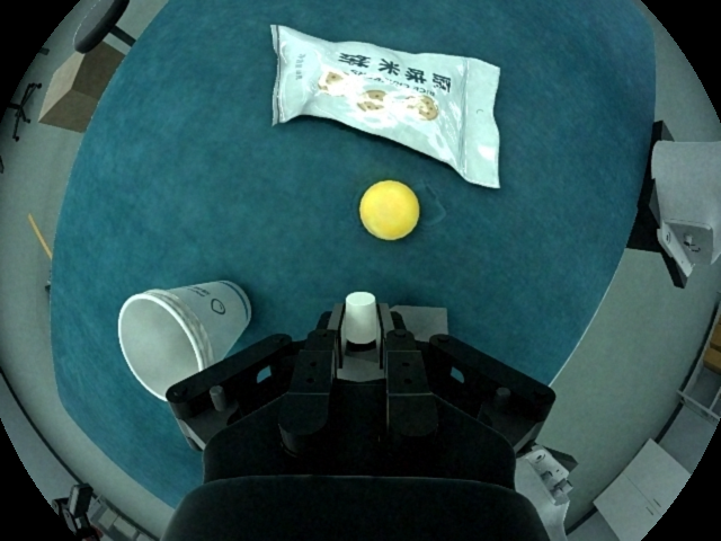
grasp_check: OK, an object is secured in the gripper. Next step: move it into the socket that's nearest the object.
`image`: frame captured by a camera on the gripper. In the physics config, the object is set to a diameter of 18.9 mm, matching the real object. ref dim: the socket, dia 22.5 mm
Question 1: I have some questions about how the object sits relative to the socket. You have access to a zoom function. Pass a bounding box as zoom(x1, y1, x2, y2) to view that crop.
zoom(320, 270, 440, 390)
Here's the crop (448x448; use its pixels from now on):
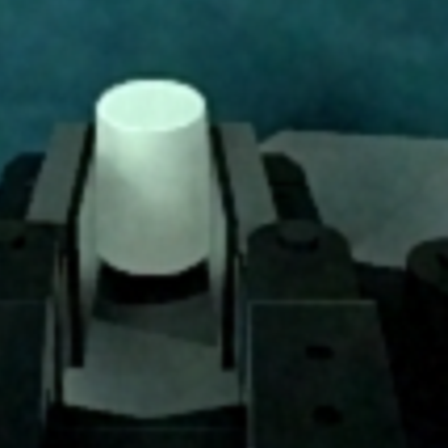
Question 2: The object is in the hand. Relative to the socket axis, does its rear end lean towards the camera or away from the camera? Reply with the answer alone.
Towards
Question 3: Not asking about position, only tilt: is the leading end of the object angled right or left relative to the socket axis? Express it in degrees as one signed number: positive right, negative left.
-6
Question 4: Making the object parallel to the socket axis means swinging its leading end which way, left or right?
Right
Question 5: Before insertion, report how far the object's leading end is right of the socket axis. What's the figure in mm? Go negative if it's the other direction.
0
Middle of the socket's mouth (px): (160, 273)
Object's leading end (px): (153, 239)
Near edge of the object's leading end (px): (157, 276)
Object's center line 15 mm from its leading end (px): (152, 158)
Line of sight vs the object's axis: 54 degrees
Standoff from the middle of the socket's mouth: 6 mm
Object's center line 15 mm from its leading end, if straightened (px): (139, 149)
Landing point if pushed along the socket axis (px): (158, 274)
